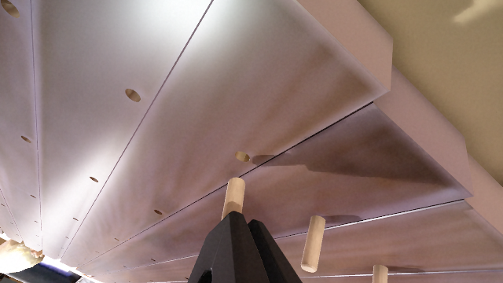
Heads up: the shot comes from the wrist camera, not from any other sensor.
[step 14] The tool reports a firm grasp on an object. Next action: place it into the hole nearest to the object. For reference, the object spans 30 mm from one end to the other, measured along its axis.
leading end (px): x=237, y=181
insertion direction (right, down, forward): [0.33, -0.73, 0.60]
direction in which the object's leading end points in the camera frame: [0.10, -0.77, 0.63]
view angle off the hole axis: 56°
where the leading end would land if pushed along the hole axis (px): x=244, y=163
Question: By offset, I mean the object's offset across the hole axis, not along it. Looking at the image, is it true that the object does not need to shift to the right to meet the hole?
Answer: Yes
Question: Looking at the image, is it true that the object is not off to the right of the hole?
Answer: No
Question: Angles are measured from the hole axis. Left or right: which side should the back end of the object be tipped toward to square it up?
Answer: Left
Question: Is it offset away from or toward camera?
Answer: Away
